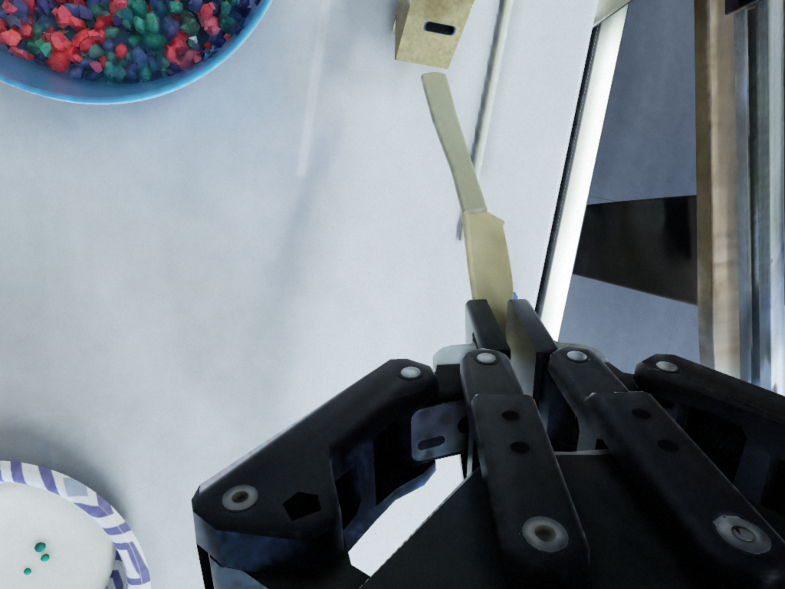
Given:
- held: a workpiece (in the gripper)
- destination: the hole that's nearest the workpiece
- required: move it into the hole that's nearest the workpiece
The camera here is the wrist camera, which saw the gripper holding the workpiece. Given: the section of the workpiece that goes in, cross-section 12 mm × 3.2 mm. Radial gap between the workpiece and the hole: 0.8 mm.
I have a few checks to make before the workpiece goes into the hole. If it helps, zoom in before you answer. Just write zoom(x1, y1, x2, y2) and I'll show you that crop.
zoom(330, 0, 520, 190)
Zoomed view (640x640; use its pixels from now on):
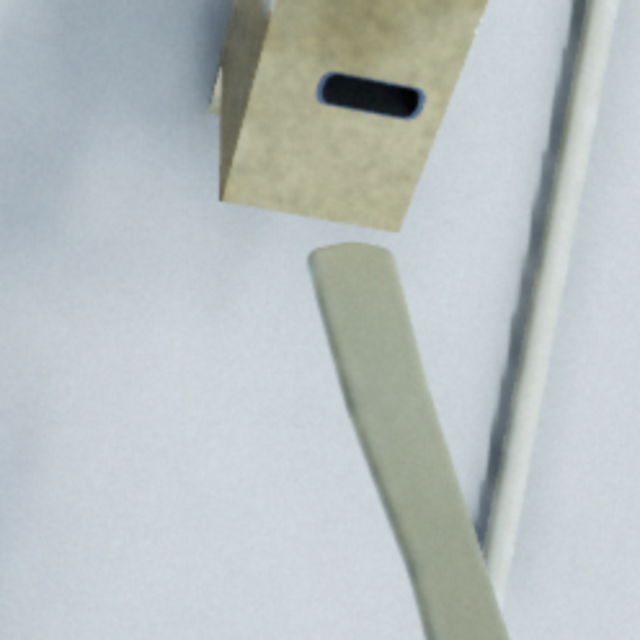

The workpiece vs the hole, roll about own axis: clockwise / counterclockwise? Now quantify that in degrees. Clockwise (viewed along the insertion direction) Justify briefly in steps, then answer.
Across its leading end, its midline runs from (310, 248) to (384, 248)
Matched to the hole, that would run from (310, 244) to (383, 252)
So it's rolled about 8° counterclockwise
Final answer: 8 deg counterclockwise

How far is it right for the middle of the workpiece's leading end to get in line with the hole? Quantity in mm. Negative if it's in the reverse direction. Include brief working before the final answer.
Leading end at (347, 248), hole at (370, 96)
Gap along the axis ≈ 25.4 mm
Pushed straight in, it lands at (343, 112)
Its miss has a component of 27.4 px left
Scale that way ≈ 7.24 px/mm
Offset = 27.4 / 7.24 = 3.8 mm
Final answer: 3.8

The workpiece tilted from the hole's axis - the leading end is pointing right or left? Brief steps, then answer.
Leading end at (347, 248)
50 mm back along its center line: (407, 510)
If it were straight, that would be at (354, 552)
The difference has a component of 53.5 px right
At about 8.31 px/mm, that's 53.5 / 8.31 = 6.4 mm
Its back end leans asin(6.4 / 50) = 7° that way, so its leading end points left
Final answer: Left

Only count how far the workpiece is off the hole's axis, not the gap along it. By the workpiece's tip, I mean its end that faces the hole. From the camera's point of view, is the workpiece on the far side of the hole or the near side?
The far side

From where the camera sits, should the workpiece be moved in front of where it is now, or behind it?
in front

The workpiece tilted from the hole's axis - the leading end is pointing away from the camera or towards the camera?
Away

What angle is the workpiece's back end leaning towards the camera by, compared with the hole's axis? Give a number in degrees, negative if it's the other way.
7
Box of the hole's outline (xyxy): [322, 74, 418, 117]
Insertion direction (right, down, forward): [0.01, -0.91, 0.41]
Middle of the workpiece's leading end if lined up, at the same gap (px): (375, 232)
